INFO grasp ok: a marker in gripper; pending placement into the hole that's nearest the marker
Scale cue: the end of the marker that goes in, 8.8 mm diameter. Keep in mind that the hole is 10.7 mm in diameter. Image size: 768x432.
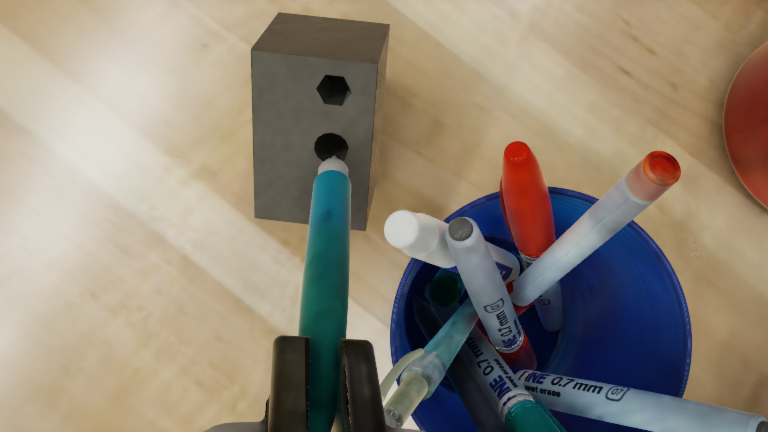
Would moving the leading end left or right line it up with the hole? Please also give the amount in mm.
Left, 1.6 mm

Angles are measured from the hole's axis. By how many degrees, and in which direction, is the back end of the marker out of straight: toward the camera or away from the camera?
3.0°, away from the camera

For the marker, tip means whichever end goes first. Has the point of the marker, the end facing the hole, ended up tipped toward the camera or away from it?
Toward the camera

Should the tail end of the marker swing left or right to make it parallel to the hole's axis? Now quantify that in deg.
Left, 8.0°

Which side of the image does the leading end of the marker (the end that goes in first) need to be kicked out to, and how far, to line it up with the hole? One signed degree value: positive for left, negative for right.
-8.0°
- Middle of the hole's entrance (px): [331, 148]
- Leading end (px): [334, 156]
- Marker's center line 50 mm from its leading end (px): [326, 268]
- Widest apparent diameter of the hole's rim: 35 px
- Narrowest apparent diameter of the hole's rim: 30 px
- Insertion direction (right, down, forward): [0.10, -0.53, 0.84]
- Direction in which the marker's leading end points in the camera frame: [-0.02, -0.61, 0.79]
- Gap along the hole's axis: 5.2 mm
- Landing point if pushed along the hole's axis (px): [337, 148]
